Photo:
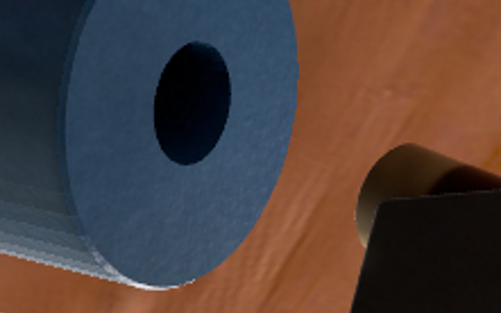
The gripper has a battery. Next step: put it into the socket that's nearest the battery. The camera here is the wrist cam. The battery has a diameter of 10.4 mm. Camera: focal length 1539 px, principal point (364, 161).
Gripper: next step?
Swing the battery's tail end 9° toward the top of the picture and 9° away from the viewer, pivoting on its leading end. Move the battery 5 mm toward the top of the picture and 5 mm toward the viewer. Then push it straight in.
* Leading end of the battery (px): (382, 193)
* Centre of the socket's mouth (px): (193, 103)
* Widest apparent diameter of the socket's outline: 125 px
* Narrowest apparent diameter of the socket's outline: 75 px
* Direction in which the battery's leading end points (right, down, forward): [-0.72, -0.29, 0.63]
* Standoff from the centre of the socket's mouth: 18 mm
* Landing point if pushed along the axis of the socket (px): (216, 161)
